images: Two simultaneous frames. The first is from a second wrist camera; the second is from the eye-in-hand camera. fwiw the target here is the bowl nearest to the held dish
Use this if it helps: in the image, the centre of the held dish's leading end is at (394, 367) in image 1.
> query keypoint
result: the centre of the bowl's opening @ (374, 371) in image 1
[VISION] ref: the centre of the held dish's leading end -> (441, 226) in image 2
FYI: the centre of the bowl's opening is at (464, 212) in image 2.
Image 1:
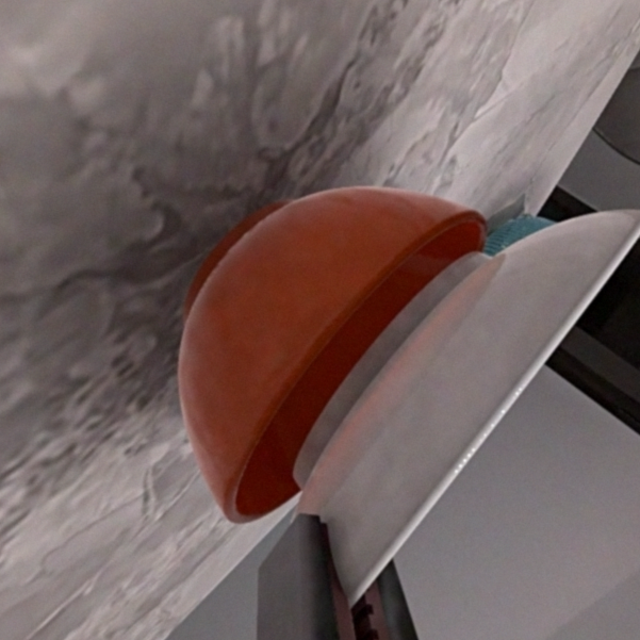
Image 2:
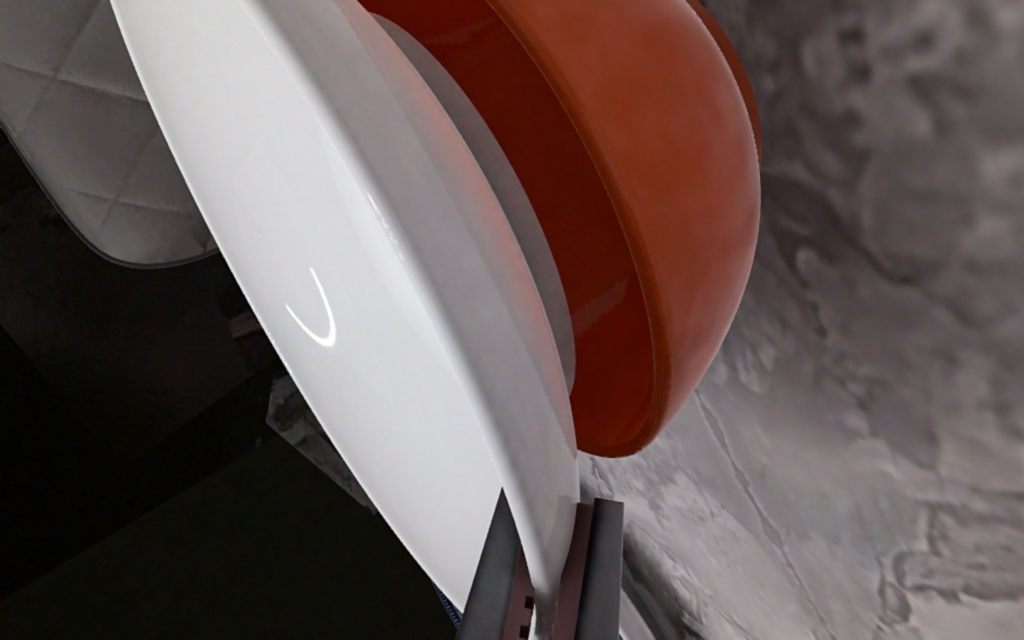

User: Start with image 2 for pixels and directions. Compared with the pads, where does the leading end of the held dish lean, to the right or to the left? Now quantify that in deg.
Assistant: 43 degrees right
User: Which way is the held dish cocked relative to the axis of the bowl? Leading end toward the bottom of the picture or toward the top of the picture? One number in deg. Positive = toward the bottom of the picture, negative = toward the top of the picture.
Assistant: +1
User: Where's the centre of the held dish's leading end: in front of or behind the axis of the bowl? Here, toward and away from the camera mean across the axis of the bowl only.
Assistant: behind
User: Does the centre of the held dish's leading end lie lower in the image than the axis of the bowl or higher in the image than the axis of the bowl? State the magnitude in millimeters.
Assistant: 0.2 mm lower
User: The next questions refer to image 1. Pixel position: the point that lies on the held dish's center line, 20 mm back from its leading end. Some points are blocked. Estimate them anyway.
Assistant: (445, 409)
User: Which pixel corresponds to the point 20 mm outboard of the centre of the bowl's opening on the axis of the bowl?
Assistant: (425, 413)
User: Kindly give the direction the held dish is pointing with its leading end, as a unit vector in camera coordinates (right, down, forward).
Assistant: [-0.76, -0.60, 0.24]
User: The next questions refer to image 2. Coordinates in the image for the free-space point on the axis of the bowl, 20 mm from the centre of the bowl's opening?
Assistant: (377, 260)
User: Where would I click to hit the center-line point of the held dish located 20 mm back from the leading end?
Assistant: (354, 271)
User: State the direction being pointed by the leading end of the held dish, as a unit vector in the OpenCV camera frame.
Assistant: [0.81, -0.48, 0.34]
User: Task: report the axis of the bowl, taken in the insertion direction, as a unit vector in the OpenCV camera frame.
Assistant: [0.80, -0.49, 0.34]
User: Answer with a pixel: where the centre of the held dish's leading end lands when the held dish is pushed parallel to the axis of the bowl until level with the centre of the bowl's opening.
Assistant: (457, 217)
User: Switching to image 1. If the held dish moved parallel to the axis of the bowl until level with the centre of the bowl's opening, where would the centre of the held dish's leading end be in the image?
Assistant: (385, 359)
